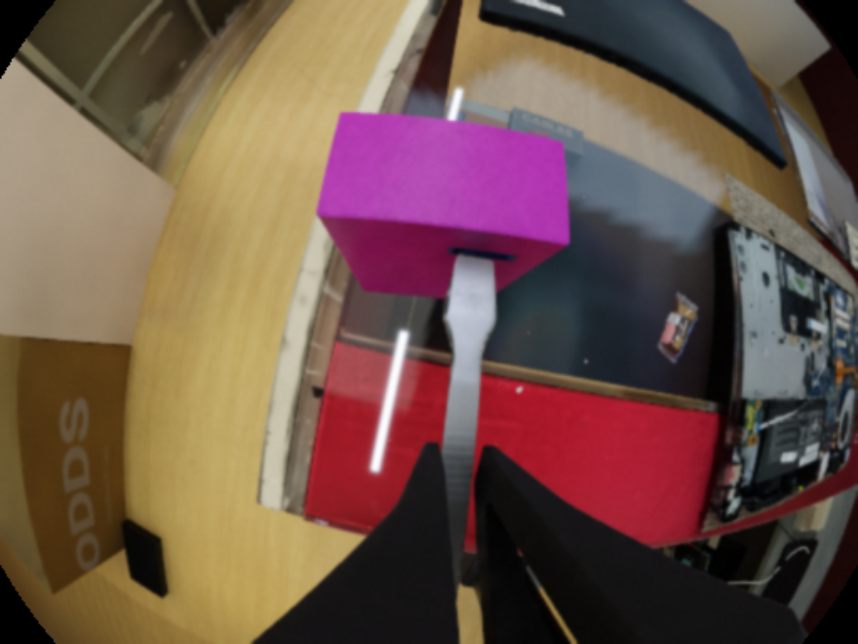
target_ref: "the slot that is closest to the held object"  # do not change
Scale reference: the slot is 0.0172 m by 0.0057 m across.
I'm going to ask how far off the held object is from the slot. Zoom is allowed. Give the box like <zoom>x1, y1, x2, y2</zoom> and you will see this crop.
<zoom>330, 190, 590, 450</zoom>
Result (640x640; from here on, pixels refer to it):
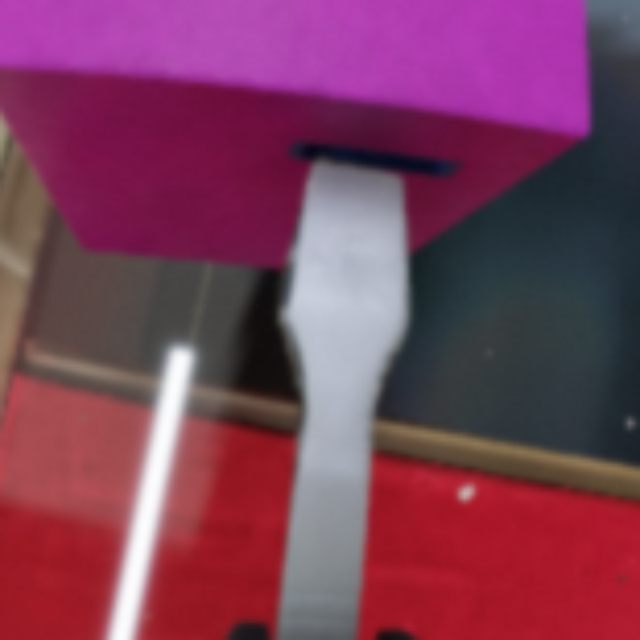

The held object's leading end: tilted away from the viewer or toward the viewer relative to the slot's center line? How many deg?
1° away

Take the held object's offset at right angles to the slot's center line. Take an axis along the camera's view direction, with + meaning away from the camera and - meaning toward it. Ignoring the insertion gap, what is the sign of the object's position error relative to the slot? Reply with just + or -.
-

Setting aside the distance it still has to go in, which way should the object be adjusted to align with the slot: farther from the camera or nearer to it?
Farther

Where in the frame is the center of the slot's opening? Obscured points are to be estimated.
[375, 159]

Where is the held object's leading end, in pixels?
[357, 160]

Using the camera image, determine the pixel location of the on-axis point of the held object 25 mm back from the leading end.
[341, 392]

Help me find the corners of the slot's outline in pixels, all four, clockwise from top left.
[306, 143], [453, 162], [438, 175], [299, 157]

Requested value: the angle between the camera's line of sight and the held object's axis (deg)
72

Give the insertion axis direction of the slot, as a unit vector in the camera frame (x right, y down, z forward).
[0.09, -0.99, 0.10]

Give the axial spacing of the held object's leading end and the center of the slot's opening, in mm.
2.3

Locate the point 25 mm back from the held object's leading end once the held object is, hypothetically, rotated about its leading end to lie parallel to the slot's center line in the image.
[340, 392]

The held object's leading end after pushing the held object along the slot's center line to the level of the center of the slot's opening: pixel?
[358, 140]

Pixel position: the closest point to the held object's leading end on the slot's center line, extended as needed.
[374, 178]
